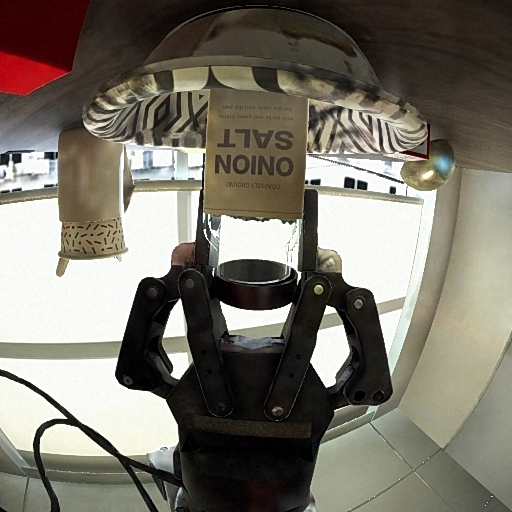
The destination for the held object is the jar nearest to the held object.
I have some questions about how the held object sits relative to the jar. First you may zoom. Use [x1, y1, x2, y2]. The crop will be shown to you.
[170, 180, 320, 330]
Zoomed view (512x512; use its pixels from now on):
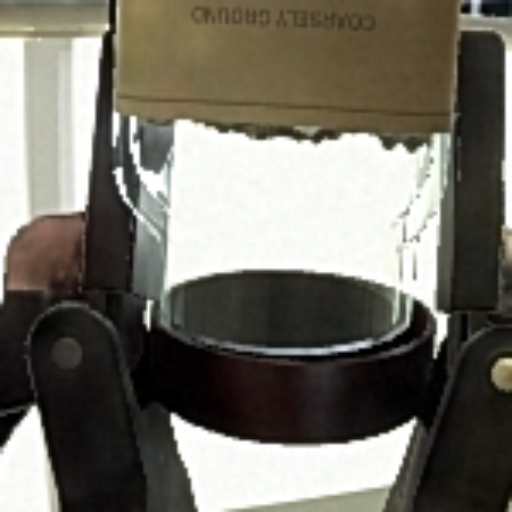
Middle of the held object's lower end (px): (293, 309)
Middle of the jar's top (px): (279, 305)
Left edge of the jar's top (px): (148, 298)
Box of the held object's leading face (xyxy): [150, 268, 436, 364]
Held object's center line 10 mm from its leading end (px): (290, 369)
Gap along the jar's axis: 0.0024 m
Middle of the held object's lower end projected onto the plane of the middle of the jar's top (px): (294, 294)

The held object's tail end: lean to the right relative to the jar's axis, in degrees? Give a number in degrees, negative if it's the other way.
0

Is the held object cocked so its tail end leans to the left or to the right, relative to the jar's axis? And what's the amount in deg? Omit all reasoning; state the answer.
0°

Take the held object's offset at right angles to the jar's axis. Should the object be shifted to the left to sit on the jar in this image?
Yes

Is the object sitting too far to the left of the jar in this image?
No
